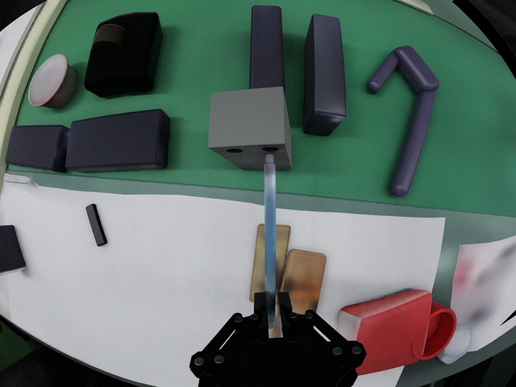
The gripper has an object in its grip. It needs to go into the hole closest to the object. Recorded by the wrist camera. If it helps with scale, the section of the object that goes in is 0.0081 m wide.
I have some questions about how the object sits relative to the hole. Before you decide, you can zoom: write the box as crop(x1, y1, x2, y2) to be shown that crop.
crop(210, 110, 310, 210)
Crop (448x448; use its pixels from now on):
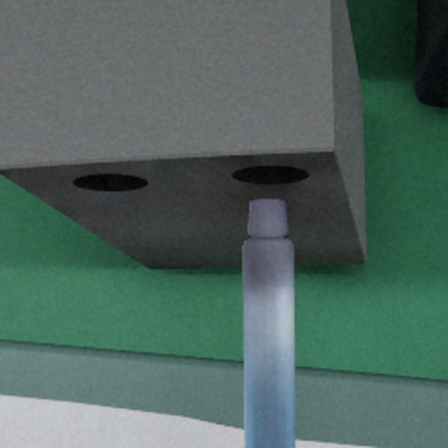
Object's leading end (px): (267, 201)
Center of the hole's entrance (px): (270, 175)
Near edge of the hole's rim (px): (270, 165)
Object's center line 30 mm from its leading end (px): (269, 391)
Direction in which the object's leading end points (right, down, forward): [-0.01, -1.00, 0.00]
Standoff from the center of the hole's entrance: 4 mm
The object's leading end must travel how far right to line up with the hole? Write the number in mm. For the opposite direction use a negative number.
0
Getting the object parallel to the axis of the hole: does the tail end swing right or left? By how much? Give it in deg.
0°
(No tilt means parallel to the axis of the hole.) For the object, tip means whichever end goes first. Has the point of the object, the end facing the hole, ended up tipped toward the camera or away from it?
Toward the camera
